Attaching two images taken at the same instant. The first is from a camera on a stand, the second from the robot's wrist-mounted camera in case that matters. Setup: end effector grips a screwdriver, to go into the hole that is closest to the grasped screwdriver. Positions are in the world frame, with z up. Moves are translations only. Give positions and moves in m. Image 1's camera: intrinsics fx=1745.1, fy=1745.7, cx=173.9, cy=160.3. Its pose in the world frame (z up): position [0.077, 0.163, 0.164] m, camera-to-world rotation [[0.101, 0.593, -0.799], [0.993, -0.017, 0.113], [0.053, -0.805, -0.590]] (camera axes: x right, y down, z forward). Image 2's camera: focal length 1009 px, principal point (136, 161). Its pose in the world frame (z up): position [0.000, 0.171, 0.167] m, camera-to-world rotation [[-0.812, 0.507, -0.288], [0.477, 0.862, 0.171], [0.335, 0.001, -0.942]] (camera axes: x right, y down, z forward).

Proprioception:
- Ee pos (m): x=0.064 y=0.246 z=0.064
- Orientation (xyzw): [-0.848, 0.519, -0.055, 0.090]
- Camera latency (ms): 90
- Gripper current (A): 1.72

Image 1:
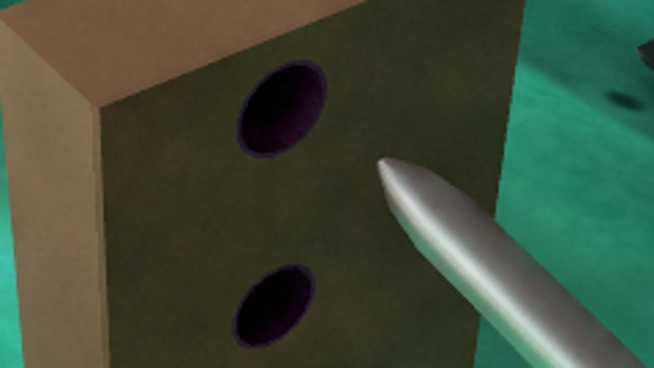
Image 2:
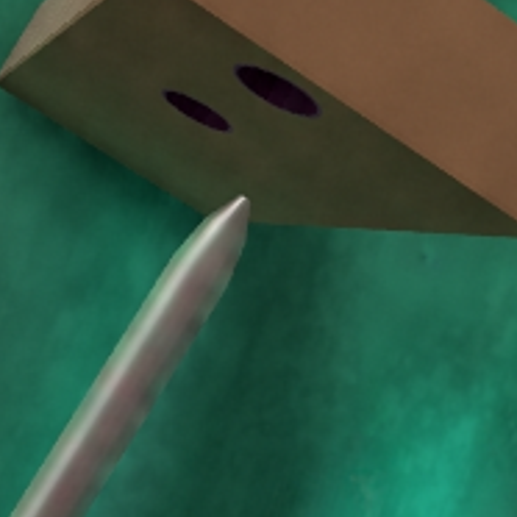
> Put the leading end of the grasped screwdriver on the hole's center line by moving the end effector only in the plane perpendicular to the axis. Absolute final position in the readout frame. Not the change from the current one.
x=0.065 y=0.244 z=0.064
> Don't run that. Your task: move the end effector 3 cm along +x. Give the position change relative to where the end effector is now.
x=0.030 y=0.000 z=0.000
